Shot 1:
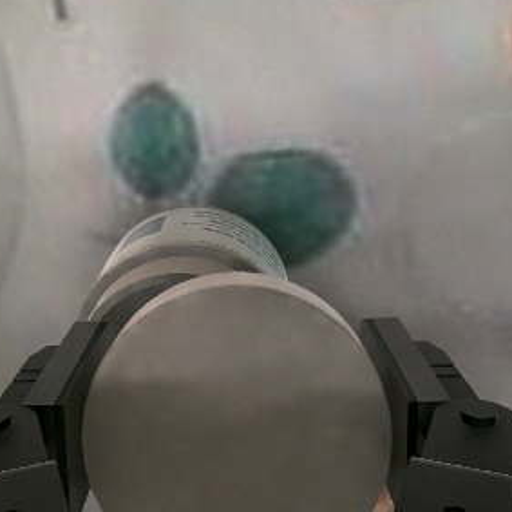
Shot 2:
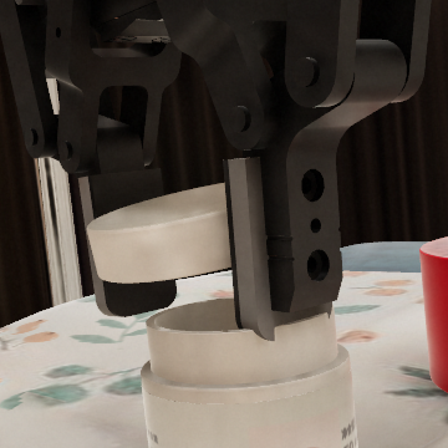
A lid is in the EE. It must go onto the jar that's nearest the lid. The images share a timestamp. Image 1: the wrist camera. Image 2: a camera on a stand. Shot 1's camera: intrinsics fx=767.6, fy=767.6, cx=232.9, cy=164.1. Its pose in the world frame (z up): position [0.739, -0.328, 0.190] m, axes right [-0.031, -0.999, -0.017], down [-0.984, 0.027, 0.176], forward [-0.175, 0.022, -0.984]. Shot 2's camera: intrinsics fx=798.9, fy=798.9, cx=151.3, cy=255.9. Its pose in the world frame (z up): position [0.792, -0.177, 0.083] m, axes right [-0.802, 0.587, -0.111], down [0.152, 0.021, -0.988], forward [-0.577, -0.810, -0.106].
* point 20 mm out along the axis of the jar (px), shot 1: (170, 429)
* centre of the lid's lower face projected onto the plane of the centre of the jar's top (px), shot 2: (207, 307)
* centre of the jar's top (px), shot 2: (238, 311)
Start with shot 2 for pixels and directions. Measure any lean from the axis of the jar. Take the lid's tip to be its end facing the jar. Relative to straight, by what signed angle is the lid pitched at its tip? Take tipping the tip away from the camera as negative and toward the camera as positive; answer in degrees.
-4.9°
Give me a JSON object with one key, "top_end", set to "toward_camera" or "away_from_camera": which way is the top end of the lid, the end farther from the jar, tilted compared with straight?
{"top_end": "toward_camera"}
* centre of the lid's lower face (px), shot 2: (201, 250)
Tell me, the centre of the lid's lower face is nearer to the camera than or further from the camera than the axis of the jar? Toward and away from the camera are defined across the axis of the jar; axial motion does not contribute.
further
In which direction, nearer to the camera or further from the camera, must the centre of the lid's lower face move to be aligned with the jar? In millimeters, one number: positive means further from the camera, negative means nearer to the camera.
-8.9
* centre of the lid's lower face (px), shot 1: (237, 412)
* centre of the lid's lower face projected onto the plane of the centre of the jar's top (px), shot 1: (238, 377)
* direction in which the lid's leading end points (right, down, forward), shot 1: [0.02, -0.04, 1.00]
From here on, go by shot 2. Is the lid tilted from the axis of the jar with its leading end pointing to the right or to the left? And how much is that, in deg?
right, 6.1 deg
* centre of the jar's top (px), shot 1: (180, 377)
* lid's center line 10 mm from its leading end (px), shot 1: (236, 434)
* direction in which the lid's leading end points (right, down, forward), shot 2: [0.22, 0.96, 0.18]
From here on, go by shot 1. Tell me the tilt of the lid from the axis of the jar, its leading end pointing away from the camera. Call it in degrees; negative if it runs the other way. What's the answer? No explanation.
7.8
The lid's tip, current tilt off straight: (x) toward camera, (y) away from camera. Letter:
y
